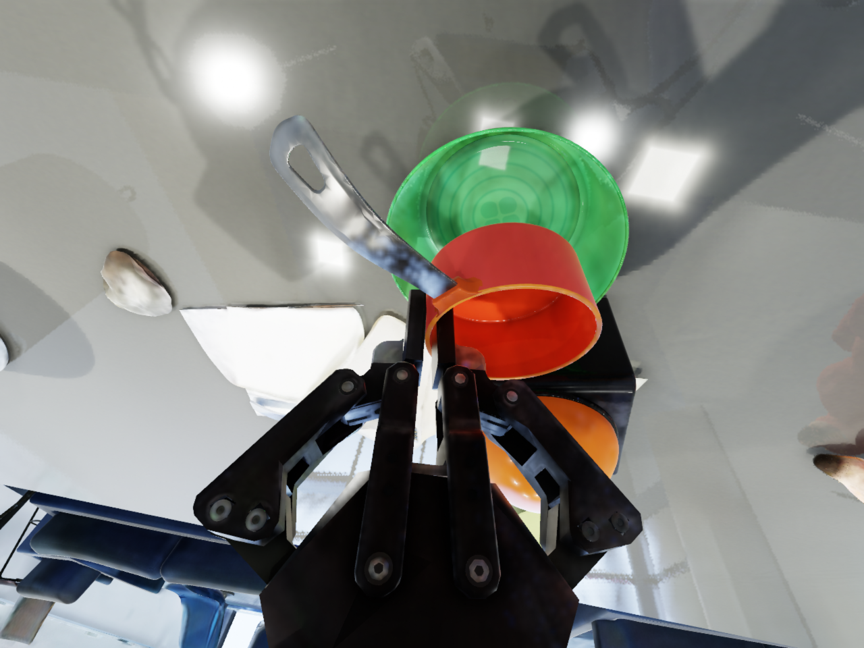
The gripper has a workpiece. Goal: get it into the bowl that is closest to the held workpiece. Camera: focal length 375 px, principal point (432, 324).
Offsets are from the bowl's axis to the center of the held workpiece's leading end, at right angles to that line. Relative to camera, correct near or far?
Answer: Near

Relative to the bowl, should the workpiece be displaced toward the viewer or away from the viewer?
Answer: Toward the viewer

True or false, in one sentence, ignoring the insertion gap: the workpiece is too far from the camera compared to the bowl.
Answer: True, it is too far from the camera.

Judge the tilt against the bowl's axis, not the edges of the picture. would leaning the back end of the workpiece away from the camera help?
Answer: no

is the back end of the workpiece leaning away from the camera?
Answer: yes

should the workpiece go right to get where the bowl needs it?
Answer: yes

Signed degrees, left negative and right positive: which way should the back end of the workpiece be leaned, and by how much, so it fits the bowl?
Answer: -8°

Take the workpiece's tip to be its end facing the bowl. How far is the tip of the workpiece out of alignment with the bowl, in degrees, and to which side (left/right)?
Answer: 8 degrees, left
